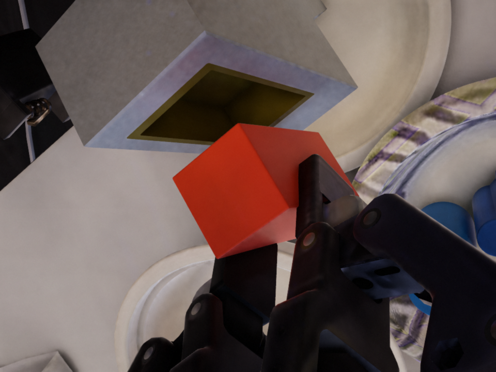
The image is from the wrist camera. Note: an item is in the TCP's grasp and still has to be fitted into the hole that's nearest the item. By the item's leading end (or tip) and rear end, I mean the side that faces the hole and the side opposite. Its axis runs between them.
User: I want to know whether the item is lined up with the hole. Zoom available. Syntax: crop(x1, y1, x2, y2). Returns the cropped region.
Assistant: crop(50, 0, 330, 280)
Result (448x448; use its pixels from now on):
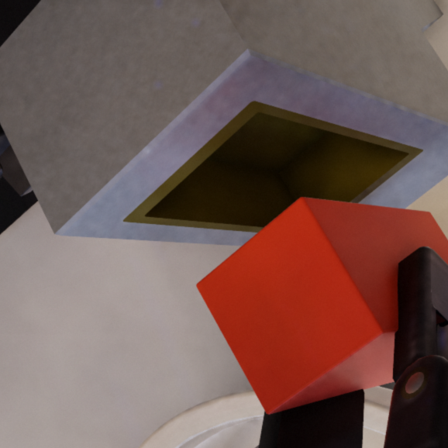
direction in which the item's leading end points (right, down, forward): [-0.49, -0.84, 0.25]

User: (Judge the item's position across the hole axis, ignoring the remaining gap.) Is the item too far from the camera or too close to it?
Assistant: Too far from the camera, by 10.3 mm.

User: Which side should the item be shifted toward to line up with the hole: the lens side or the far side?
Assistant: the lens side
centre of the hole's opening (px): (290, 181)

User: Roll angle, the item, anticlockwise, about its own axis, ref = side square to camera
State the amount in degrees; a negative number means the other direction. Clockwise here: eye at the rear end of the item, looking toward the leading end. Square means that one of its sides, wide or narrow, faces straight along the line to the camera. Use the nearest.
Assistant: 24
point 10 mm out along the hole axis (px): (313, 221)
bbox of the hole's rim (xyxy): [143, 111, 410, 231]

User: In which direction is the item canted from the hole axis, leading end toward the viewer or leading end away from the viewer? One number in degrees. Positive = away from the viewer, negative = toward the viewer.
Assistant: -1
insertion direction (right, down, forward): [-0.48, -0.84, 0.27]
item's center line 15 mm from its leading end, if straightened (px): (357, 303)

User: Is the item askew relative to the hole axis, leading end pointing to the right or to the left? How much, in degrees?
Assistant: left, 1°
